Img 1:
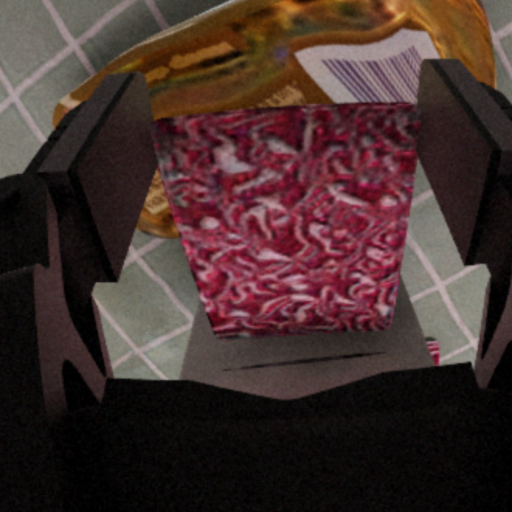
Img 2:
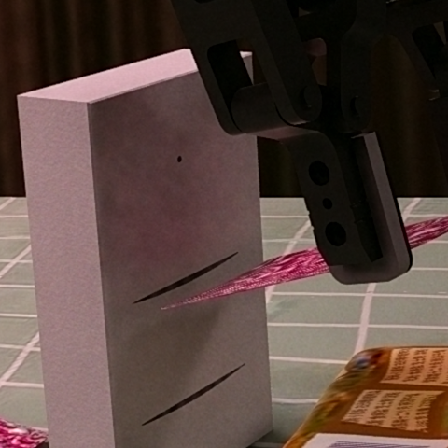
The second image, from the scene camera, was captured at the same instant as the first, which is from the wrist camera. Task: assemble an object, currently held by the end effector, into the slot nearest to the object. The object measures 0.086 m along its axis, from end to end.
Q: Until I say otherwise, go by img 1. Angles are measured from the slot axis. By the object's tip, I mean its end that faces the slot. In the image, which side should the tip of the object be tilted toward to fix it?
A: Right
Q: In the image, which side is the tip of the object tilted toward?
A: Left
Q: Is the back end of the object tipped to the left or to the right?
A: right
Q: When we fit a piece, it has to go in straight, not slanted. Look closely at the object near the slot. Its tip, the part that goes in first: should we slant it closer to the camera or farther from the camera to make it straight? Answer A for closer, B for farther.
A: A
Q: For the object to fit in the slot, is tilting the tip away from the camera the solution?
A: No
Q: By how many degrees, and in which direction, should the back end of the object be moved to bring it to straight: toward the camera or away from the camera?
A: 21°, away from the camera
